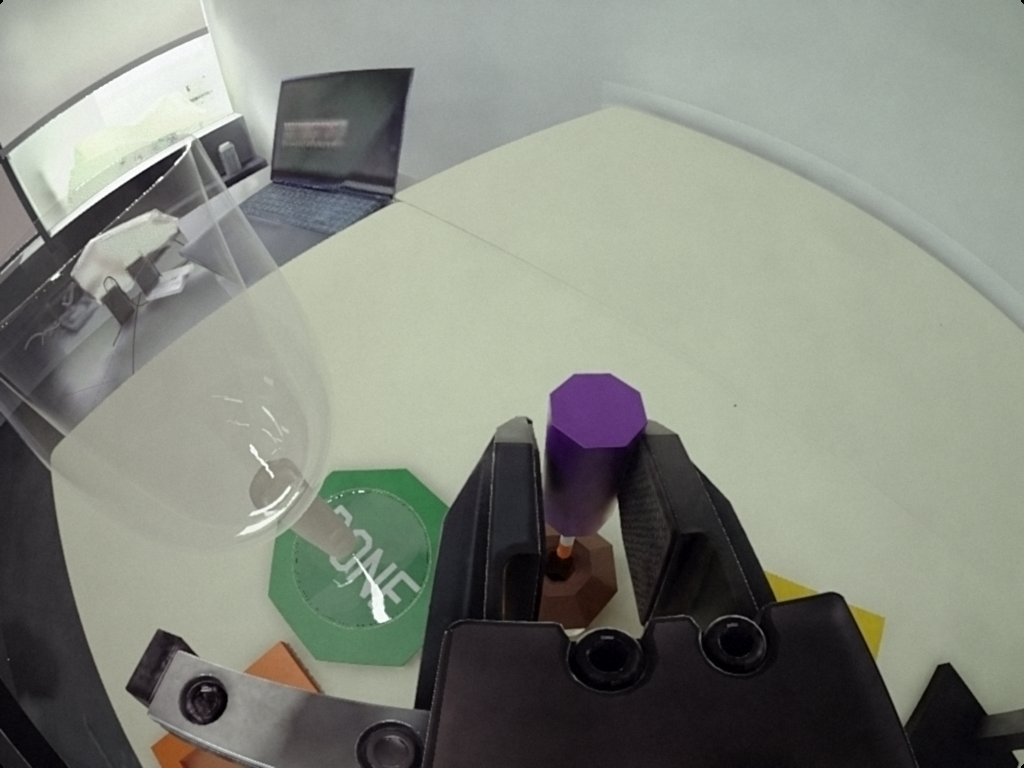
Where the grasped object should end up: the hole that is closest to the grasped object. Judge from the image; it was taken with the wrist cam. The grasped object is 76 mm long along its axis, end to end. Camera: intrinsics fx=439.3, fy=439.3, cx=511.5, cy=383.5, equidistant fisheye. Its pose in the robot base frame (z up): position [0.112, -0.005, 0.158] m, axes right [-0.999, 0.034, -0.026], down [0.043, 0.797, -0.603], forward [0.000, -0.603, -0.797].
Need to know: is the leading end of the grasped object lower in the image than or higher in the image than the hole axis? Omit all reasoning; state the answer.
higher
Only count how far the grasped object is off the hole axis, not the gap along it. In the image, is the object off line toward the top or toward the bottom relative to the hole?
Toward the top
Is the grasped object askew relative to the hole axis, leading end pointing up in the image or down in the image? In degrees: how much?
down, 5°
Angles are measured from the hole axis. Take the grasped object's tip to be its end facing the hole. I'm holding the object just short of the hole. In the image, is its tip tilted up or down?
Down
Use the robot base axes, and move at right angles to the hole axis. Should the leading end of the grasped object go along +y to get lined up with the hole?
yes
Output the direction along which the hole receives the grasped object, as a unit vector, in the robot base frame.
[0.00, 0.00, -1.00]
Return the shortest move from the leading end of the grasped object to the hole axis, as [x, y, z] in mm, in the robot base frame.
[1.1, 2.0, 0.0]
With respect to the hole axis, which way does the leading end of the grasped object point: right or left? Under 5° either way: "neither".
neither
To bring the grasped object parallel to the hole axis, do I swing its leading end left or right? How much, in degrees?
right, 1°
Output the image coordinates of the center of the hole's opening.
[559, 564]
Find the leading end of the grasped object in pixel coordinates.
[563, 553]
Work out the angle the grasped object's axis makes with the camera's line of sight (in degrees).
21°
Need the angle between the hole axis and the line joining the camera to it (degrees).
14°
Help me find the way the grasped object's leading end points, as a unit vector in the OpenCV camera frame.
[0.01, 0.68, 0.74]
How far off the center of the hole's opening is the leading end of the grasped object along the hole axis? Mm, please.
Can't tell exactly from nearly end-on: roughly 0 to 14 mm. A side view would settle it.
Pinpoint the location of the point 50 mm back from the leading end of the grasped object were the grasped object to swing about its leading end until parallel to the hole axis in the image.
[580, 496]
